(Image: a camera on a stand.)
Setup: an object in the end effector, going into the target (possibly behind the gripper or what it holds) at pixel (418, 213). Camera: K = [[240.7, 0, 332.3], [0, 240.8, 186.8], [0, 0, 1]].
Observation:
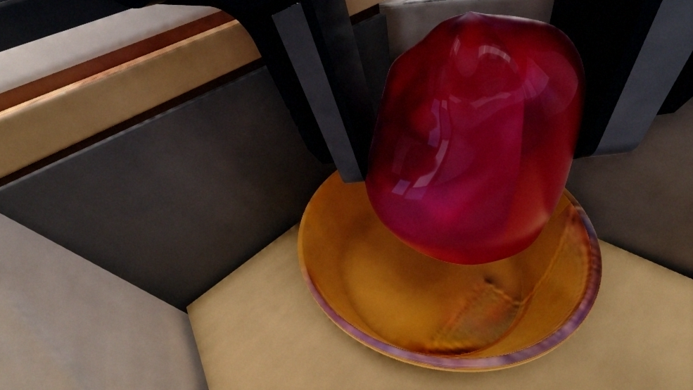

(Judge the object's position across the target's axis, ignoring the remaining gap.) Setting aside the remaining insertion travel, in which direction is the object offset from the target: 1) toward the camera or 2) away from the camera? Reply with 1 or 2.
1
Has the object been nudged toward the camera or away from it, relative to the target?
Toward it
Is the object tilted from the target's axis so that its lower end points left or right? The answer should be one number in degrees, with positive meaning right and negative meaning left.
-3
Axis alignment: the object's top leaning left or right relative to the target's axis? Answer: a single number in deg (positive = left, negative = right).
-3
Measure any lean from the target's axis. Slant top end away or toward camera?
toward
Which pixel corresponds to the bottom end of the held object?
(448,197)
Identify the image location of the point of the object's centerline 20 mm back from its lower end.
(458,132)
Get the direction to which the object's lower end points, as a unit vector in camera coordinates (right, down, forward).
[0.19, 0.75, 0.63]
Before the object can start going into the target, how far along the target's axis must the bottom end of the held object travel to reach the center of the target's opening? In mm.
10 mm
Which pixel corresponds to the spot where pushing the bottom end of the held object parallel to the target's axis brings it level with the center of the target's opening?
(446,219)
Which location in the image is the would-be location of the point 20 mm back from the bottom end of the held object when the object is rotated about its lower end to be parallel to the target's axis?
(453,135)
